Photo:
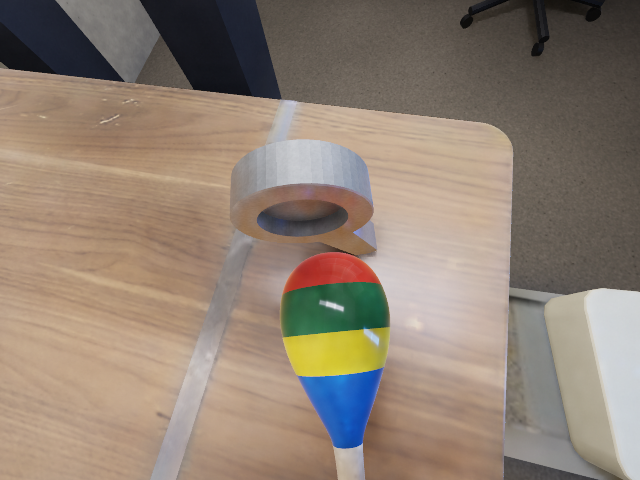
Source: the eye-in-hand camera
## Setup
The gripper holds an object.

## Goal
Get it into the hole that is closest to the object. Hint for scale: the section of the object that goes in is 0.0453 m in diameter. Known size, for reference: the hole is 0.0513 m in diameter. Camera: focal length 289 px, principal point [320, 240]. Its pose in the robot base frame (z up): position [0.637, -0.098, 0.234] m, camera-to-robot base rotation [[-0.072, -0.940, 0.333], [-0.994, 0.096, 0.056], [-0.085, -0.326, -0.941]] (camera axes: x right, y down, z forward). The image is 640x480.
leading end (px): [328, 255]
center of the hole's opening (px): [303, 220]
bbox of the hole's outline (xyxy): [256, 199, 348, 236]
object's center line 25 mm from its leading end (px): [332, 300]
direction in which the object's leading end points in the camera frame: [-0.09, -0.94, 0.32]
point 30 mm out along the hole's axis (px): [306, 272]
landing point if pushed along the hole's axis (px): [325, 222]
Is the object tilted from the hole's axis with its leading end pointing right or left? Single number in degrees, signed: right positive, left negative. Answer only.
-1
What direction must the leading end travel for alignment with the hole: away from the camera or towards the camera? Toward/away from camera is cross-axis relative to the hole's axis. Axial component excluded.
towards
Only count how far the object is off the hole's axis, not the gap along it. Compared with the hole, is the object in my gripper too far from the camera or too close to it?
It's too far from the camera.
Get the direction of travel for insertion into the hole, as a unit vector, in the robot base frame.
[1.00, 0.00, 0.00]
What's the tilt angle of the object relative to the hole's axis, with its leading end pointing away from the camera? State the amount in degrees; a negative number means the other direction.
-1
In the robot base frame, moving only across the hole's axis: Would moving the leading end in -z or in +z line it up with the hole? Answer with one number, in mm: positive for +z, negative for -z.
5
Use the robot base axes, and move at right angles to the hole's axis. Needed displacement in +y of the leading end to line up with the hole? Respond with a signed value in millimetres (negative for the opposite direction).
12
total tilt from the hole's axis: 1°
